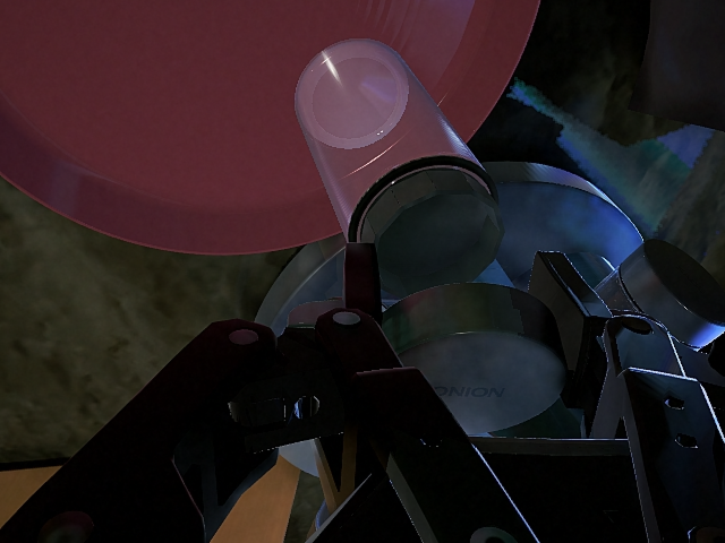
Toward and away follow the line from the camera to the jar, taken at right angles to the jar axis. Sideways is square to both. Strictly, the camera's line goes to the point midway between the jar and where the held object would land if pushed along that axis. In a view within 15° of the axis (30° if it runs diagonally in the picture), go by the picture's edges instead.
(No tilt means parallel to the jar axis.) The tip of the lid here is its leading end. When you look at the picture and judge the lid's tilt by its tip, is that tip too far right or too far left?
The tip is too far right.
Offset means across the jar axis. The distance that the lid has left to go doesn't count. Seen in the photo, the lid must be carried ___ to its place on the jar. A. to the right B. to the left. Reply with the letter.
A
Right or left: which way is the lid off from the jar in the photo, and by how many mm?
Left, 6 mm
